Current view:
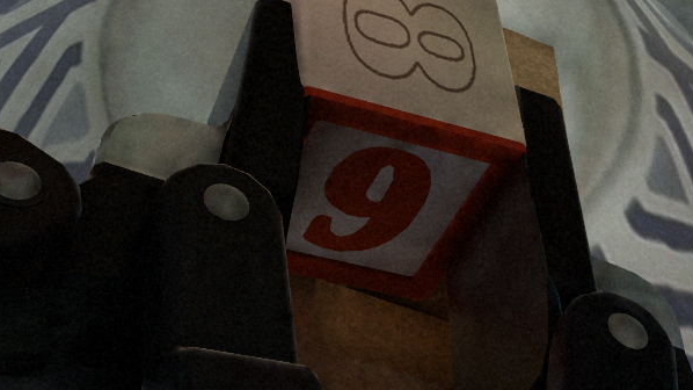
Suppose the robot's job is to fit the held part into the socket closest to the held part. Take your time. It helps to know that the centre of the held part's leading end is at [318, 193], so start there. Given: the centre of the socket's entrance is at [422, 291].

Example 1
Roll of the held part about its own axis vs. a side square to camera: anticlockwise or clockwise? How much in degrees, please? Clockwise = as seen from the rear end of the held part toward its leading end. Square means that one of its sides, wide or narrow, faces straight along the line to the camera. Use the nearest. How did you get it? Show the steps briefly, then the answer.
Across its leading end, its midline runs from [214, 168] to [416, 216]
Square to the camera, that would run from [224, 138] to [412, 247]
So it's rolled about 24° anticlockwise
Answer: anticlockwise, 24 degrees

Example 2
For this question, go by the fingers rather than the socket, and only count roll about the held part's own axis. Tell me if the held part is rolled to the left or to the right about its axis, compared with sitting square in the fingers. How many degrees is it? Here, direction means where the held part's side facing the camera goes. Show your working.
Across its leading end, its midline runs from [214, 168] to [416, 216]
Square in the fingers, that would run from [215, 158] to [416, 227]
So it's rolled about 8° to the right
Answer: right, 8 degrees

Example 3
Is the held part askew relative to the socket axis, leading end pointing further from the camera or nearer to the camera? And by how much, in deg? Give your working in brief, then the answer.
Leading end at [318, 193]
20 mm back along its center line: [379, 88]
If it were straight, that would be at [379, 80]
The difference has a component of 7.0 px nearer to the camera
At about 4.35 px/mm, that's 7.0 / 4.35 = 1.6 mm
Its rear end leans asin(1.6 / 20) = 5° that way, so its leading end points further from the camera
Answer: further, 5 degrees

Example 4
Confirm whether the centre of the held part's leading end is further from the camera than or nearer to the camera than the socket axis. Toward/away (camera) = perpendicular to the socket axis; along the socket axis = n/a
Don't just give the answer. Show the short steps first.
Leading end at [318, 193], socket at [422, 291]
Gap along the axis ≈ 4.1 mm
Pushed straight in, it lands at [306, 214]
Its miss has a component of 6.5 px further from the camera
Scale that way ≈ 4.78 px/mm
Offset = 6.5 / 4.78 = 1.4 mm
Answer: further

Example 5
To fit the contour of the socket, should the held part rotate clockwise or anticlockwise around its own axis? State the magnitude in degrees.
clockwise, 8 degrees

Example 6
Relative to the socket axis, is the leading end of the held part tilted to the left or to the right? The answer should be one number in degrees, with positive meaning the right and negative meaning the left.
-2

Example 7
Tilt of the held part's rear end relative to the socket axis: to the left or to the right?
right
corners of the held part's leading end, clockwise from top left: [216, 90], [406, 139], [427, 303], [212, 257]
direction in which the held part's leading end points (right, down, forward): [-0.42, 0.70, 0.58]
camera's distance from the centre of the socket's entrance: 17.9 cm
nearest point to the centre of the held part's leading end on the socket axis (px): [435, 270]
